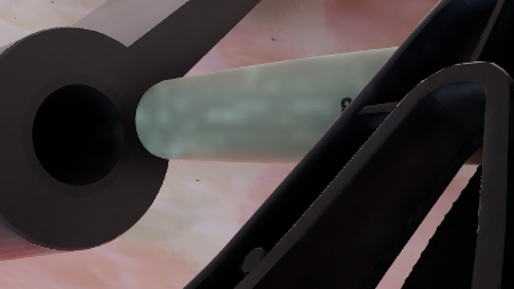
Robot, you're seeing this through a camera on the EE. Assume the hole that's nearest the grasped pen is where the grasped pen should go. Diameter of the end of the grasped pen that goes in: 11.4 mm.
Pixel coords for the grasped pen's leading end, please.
(163,119)
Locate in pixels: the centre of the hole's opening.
(79,134)
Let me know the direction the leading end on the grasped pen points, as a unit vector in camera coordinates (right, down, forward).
[-0.72, 0.16, 0.68]
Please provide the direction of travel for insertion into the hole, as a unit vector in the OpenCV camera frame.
[-0.73, 0.27, 0.63]
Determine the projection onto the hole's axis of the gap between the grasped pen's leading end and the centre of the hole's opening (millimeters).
4 mm
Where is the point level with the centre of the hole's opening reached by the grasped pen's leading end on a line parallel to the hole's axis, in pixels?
(145,124)
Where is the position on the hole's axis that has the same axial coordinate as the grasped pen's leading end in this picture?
(97,129)
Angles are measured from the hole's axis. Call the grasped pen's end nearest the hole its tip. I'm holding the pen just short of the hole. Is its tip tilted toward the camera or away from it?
Away from the camera.
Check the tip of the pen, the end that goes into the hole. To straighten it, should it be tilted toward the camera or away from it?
Toward the camera
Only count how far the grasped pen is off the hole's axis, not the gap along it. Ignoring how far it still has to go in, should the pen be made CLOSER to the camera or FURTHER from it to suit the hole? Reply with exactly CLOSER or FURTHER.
CLOSER
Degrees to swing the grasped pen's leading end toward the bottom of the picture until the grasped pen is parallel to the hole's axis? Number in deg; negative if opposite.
6
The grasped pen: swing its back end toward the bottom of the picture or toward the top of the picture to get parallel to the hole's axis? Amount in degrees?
up, 6°
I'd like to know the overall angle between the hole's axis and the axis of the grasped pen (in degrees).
7°
